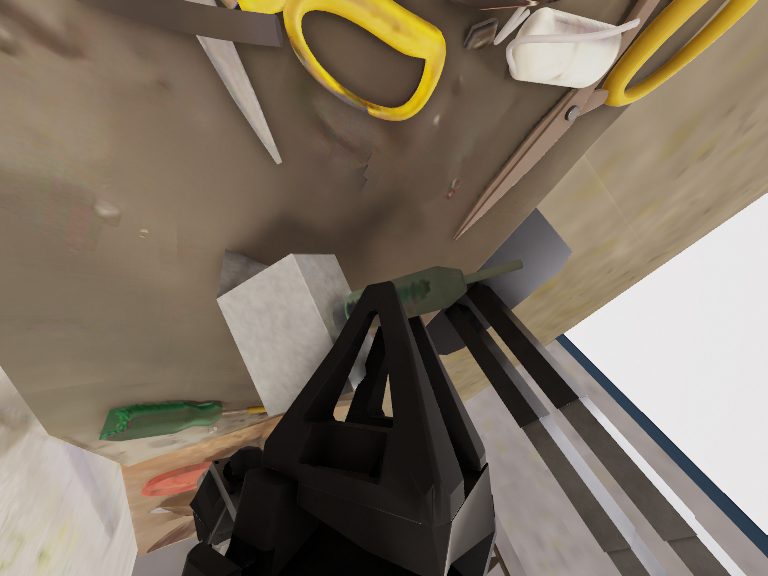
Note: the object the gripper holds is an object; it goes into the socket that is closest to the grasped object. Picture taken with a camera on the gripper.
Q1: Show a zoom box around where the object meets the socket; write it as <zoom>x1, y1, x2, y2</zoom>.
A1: <zoom>290, 210, 500, 420</zoom>
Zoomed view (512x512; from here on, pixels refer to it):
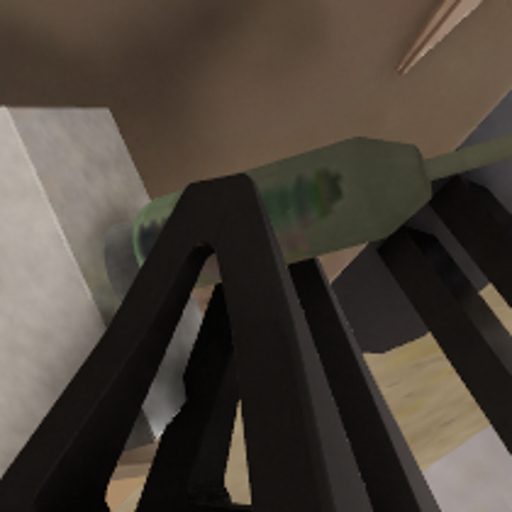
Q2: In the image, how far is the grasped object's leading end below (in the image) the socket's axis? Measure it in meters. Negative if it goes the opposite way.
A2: -0.0030
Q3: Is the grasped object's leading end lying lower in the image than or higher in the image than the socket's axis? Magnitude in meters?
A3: higher, 0.0030 m
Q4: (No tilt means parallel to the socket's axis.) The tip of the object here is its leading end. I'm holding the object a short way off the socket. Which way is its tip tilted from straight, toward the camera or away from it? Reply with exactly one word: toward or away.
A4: away
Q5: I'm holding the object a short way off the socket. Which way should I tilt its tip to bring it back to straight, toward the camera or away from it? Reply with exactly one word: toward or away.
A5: toward
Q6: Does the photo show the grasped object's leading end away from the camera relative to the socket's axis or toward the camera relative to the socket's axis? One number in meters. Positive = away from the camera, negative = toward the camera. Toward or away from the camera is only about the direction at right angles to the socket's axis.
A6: +0.0032
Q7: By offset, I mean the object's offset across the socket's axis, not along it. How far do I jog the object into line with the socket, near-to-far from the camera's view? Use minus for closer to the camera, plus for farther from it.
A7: -3.2 mm
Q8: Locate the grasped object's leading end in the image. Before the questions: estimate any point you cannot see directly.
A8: (159, 248)
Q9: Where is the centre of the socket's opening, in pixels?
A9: (138, 271)
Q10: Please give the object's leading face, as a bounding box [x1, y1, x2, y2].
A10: [130, 204, 184, 293]
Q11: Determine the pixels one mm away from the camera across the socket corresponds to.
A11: 2.4
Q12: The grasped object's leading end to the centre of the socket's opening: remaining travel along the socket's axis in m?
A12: 0.0053 m
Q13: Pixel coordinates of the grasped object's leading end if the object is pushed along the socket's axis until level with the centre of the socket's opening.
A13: (140, 256)
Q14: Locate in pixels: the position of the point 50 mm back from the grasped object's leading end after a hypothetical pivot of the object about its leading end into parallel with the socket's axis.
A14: (366, 157)
